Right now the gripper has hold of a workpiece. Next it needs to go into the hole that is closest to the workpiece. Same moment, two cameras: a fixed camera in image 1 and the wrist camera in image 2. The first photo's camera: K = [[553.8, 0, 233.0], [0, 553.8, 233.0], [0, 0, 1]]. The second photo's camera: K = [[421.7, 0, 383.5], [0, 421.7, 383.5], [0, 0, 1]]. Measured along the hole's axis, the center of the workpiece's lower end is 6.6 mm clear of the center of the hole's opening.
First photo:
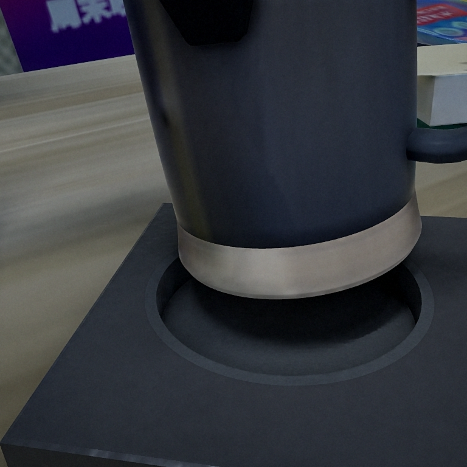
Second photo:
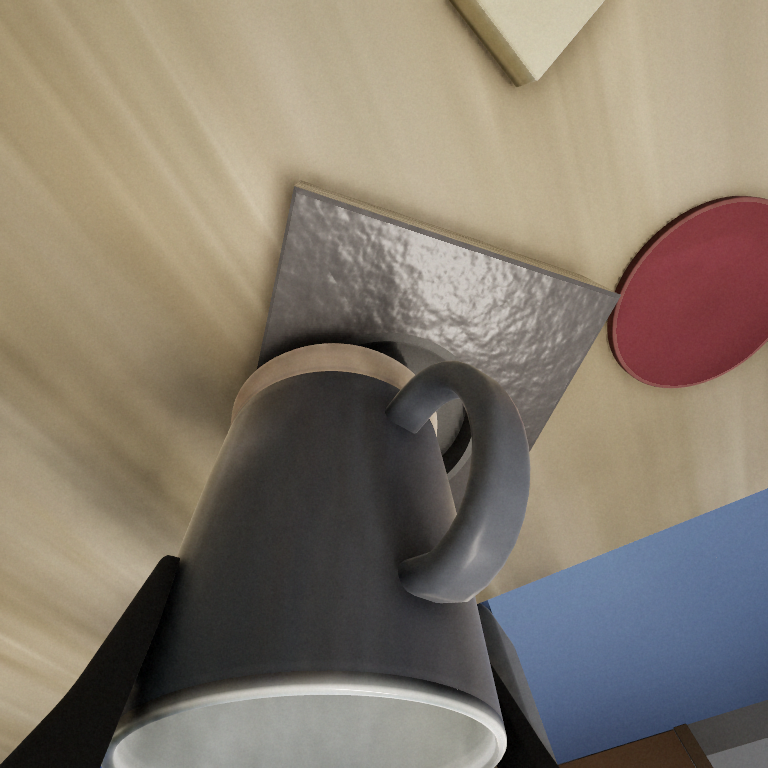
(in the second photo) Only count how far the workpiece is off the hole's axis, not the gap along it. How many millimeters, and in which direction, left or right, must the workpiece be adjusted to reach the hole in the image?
18.5 mm, right
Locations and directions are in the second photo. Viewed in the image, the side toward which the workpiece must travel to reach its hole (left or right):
Right
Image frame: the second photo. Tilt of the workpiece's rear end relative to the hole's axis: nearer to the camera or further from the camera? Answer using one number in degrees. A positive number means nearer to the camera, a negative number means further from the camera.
-7
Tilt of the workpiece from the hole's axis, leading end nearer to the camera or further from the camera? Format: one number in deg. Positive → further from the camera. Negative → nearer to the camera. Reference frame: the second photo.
-7
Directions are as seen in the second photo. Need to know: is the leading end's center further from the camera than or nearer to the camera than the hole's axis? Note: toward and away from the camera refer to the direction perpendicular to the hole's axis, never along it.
nearer
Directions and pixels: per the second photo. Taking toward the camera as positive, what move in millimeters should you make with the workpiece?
-8.6 mm
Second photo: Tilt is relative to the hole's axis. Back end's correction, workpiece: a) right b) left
a
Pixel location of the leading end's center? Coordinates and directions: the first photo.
(296, 237)
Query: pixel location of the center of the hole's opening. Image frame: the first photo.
(285, 285)
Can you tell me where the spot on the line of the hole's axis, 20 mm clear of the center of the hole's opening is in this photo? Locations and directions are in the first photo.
(286, 231)
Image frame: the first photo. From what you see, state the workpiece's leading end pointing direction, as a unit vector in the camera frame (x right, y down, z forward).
[0.17, 0.88, 0.44]
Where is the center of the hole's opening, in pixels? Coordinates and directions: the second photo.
(381, 431)
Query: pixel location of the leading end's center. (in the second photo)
(336, 427)
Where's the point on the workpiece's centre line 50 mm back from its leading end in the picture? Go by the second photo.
(328, 535)
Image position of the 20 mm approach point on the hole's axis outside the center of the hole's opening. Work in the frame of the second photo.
(386, 460)
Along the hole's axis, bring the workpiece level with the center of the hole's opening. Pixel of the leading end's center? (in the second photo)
(336, 418)
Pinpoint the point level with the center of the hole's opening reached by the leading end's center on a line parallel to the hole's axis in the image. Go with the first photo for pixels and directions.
(296, 253)
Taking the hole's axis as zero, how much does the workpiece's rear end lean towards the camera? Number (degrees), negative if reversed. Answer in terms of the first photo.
-2
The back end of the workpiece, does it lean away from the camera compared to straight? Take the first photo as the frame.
Yes
